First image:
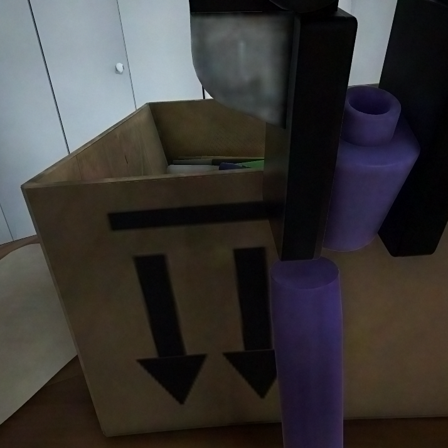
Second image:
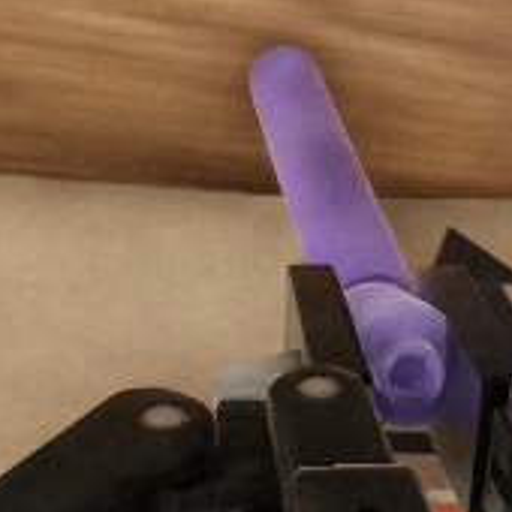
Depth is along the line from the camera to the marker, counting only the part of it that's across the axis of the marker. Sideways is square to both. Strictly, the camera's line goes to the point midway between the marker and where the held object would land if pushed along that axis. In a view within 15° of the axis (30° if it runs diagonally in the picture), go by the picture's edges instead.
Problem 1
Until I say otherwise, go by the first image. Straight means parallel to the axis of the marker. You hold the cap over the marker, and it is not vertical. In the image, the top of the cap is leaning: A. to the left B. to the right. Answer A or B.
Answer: B

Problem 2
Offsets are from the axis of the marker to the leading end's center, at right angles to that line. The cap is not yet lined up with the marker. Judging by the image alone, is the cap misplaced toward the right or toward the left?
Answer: Toward the right

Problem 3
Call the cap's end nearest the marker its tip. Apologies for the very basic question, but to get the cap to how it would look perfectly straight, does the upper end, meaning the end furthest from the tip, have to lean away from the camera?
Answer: Yes

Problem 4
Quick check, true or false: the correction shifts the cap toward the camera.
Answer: False
